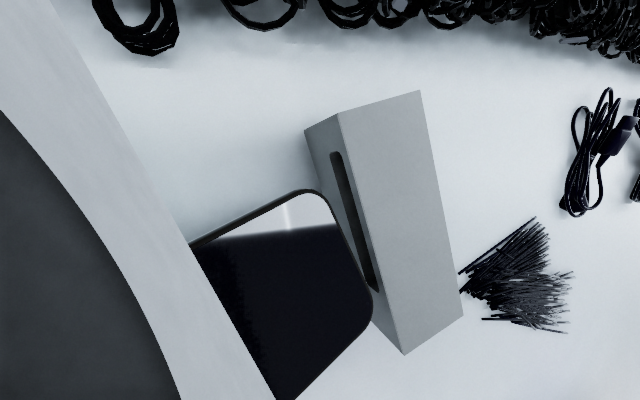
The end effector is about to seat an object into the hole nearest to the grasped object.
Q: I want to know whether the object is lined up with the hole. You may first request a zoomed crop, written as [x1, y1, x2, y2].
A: [130, 40, 490, 400]
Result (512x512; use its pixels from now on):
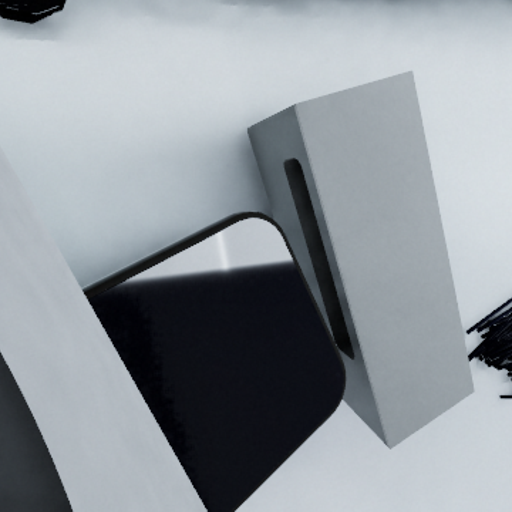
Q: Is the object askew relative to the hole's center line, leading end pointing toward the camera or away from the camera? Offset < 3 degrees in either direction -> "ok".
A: Away
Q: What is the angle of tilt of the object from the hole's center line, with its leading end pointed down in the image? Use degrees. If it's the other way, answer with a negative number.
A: -8.6
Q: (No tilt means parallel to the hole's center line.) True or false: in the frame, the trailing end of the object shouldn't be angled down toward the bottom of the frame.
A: True
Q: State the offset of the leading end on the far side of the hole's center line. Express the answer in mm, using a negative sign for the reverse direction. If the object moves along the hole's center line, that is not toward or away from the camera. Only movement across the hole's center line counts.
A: -0.9
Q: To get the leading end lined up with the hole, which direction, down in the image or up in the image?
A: Up
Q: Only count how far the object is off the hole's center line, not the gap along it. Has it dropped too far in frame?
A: Yes
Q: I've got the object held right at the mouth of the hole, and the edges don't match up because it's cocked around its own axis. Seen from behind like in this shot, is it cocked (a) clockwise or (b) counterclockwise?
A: b
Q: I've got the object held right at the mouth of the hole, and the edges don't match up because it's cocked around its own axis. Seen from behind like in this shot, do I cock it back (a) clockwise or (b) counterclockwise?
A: a
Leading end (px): x=308, y=296
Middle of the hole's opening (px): x=320, y=263
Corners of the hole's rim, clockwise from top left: x=281, y=159, x=298, y=157, x=356, y=363, x=336, y=346
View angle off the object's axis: 62.5 degrees
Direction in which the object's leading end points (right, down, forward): [0.77, -0.43, 0.47]
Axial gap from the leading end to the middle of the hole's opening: 9.3 mm
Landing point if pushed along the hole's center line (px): x=331, y=285
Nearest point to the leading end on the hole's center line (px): x=296, y=274
